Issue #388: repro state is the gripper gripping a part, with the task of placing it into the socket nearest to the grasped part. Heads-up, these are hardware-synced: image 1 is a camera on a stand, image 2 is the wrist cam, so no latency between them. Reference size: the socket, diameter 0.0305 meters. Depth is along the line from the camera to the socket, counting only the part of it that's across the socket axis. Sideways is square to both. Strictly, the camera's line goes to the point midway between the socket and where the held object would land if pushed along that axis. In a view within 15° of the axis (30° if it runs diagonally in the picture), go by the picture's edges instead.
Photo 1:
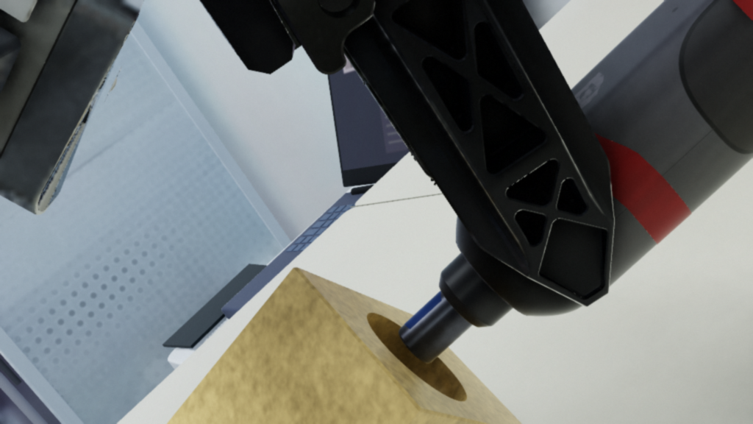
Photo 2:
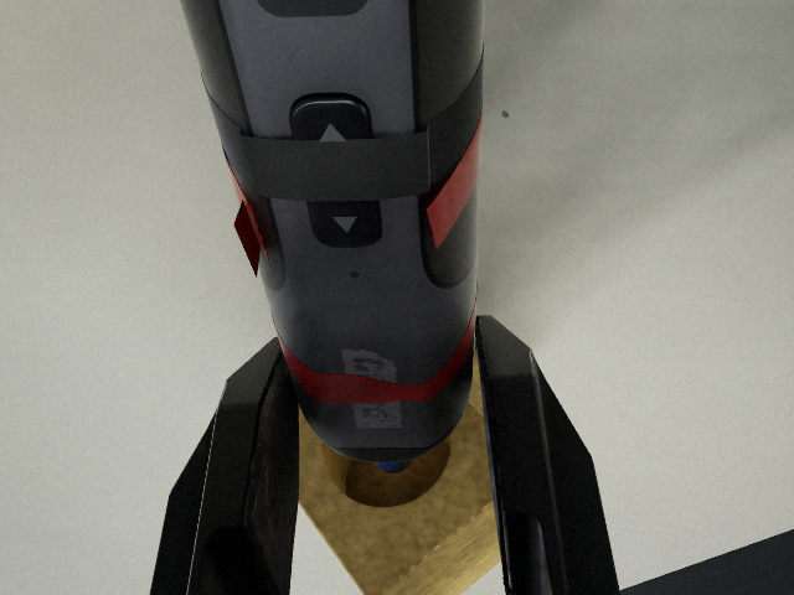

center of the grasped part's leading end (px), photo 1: (413, 346)
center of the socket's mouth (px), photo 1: (417, 355)
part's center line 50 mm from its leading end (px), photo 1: (577, 198)
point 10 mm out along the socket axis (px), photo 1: (444, 323)
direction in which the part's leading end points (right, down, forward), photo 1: [-0.71, 0.68, 0.20]
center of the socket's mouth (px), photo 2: (385, 443)
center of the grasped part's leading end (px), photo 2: (392, 452)
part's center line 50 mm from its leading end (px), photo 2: (379, 334)
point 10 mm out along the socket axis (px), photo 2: (378, 427)
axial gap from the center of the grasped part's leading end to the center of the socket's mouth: 1.7 mm
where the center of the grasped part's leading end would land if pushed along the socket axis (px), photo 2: (394, 455)
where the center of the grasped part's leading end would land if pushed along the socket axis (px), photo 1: (409, 352)
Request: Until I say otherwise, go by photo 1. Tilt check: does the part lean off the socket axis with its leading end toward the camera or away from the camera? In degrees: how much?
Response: away, 4°
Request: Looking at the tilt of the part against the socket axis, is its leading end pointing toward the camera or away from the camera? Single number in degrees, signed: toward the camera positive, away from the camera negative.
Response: -4
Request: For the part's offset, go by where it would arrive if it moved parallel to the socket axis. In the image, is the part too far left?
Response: Yes
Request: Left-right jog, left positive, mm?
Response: -1.9 mm
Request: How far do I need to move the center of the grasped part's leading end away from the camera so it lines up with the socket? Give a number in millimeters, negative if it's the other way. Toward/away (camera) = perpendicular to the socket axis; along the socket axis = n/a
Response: 3.1
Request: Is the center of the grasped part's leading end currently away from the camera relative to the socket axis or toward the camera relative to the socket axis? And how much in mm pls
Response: toward, 3.1 mm
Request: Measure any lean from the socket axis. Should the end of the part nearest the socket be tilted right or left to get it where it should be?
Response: right
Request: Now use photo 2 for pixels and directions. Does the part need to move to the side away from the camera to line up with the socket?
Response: Yes
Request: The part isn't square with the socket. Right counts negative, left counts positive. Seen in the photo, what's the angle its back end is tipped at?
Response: -8°
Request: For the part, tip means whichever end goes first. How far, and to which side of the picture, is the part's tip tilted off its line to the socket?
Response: 8° to the left
